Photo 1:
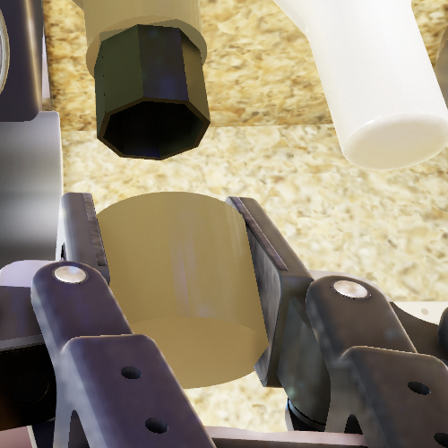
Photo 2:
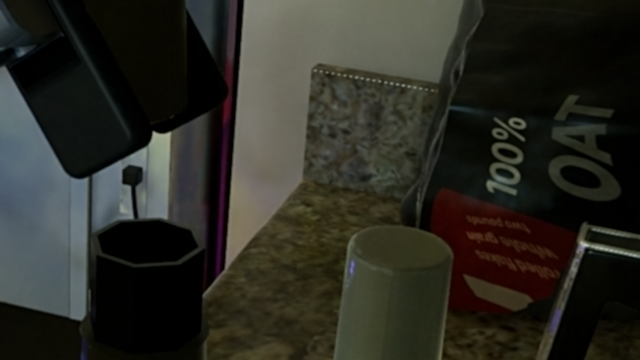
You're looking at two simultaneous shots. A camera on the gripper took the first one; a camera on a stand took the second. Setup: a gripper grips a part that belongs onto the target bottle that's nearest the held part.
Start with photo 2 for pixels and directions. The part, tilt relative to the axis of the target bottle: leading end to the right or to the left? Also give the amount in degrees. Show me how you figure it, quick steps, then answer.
Leading end at (115, 105)
20 mm back along its center line: (111, 16)
If it were straight, that would be at (116, 17)
The difference has a component of 5.3 px to the left
At about 4.73 px/mm, that's 5.3 / 4.73 = 1.1 mm
Its back end leans asin(1.1 / 20) = 3° that way, so its leading end points to the right
Answer: right, 3°
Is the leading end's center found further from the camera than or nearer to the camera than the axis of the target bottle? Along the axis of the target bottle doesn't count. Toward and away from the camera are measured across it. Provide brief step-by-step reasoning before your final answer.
Photo 2: leading end at (115, 105), target bottle at (147, 241)
Photo 1: leading end at (163, 234), target bottle at (152, 130)
Let g be the gap along the axis, d the offset away from photo 2's camera, and s the offset to the right in photo 2
s ≈ -7.9 mm
In photo 2 it looks 29.8 mm out along the axis: 0.9 g + 0.44 d + 0.01 s = 29.8
In photo 1 it looks 0.3 mm across the axis (right is positive): 0.95 d + 0.32 s = 0.3
Solving: g = 31.7 mm, d = 3.0 mm
Answer: further
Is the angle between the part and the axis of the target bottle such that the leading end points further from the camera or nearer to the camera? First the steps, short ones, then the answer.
Leading end at (115, 105)
20 mm back along its center line: (111, 16)
If it were straight, that would be at (116, 17)
The difference has a component of 0.9 px further from the camera
At about 1.27 px/mm, that's 0.9 / 1.27 = 0.7 mm
Its back end leans asin(0.7 / 20) = 2° that way, so its leading end points nearer to the camera
Answer: nearer
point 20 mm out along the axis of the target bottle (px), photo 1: (159, 204)
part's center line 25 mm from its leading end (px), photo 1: (177, 353)
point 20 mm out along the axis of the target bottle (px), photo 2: (149, 160)
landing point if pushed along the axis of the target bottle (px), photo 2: (113, 235)
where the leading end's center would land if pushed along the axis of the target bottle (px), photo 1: (152, 109)
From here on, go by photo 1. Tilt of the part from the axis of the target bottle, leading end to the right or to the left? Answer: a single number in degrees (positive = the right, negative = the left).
-1
